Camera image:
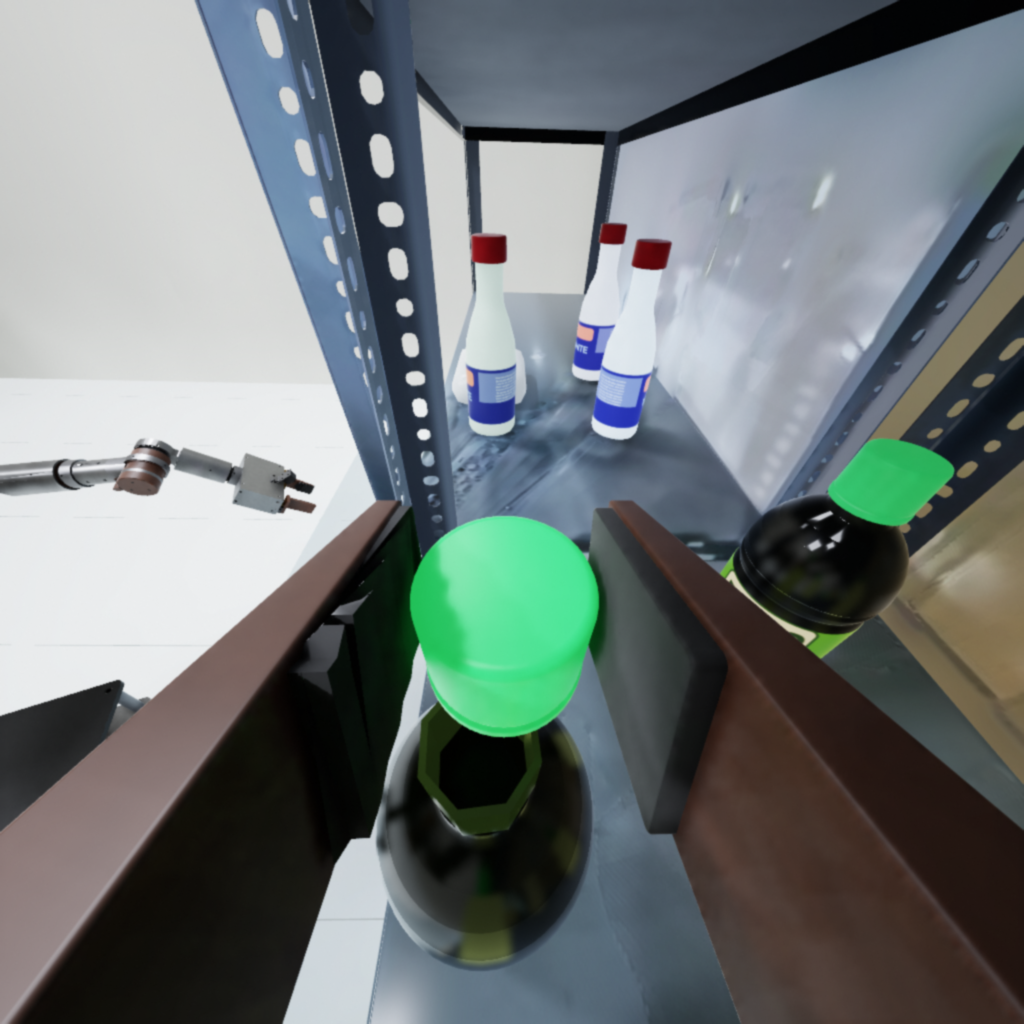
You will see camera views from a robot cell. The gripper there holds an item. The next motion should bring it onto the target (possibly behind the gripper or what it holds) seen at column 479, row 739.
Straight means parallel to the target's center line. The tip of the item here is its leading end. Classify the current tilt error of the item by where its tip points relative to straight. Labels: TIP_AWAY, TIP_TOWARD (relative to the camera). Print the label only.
TIP_AWAY

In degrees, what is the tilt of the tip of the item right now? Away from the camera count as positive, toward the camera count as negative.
+3°

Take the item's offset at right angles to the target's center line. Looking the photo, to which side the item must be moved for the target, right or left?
Left

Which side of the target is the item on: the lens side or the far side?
the far side

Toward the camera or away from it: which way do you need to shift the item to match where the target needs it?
Toward

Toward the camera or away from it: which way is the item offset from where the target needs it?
Away
